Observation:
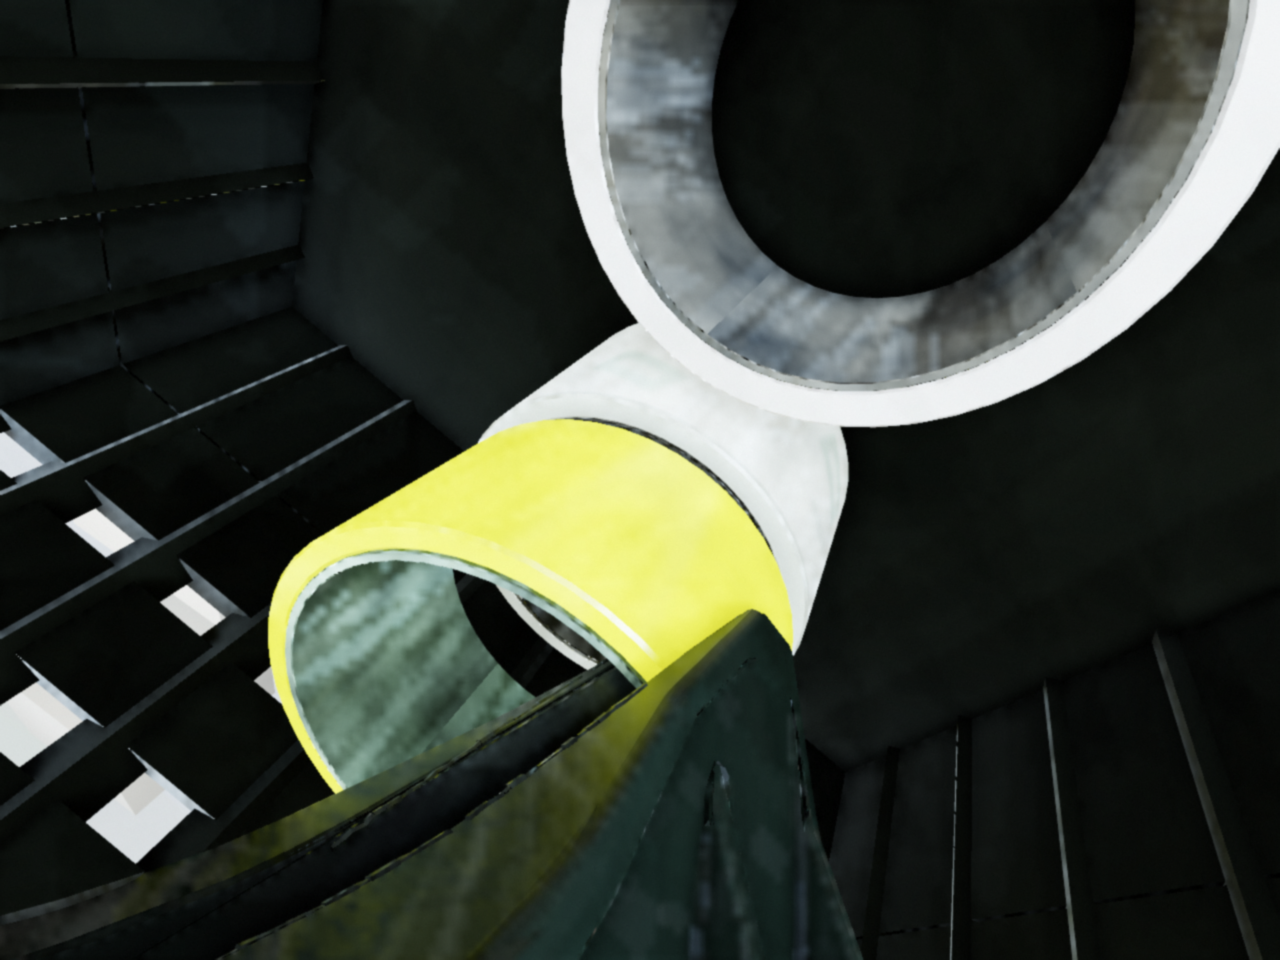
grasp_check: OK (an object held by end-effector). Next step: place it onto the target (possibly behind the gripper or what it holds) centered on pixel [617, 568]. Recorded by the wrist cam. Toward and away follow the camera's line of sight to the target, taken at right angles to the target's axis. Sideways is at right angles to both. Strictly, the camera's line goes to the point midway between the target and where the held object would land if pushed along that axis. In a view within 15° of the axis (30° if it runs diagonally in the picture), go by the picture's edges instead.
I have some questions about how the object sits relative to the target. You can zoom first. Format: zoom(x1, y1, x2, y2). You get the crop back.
zoom(340, 190, 970, 820)
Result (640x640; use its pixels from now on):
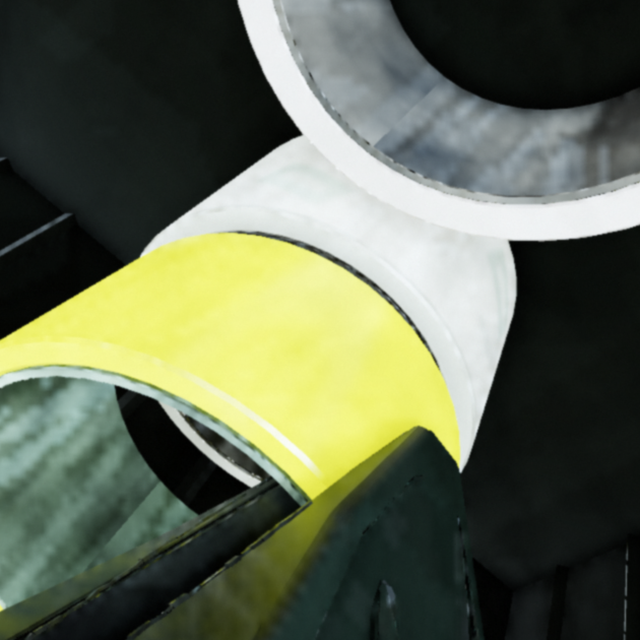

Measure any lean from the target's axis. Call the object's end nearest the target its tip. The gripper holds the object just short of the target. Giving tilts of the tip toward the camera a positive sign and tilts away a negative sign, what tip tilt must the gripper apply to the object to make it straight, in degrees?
+9°

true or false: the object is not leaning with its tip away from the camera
false
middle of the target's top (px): (281, 384)
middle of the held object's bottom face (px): (257, 422)
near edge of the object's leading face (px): (361, 280)
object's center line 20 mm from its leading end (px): (214, 481)
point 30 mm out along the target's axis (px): (214, 477)
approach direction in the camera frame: [0.42, -0.51, 0.75]
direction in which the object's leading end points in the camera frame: [0.36, -0.40, 0.85]
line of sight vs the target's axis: 49°
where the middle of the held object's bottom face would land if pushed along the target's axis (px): (282, 387)
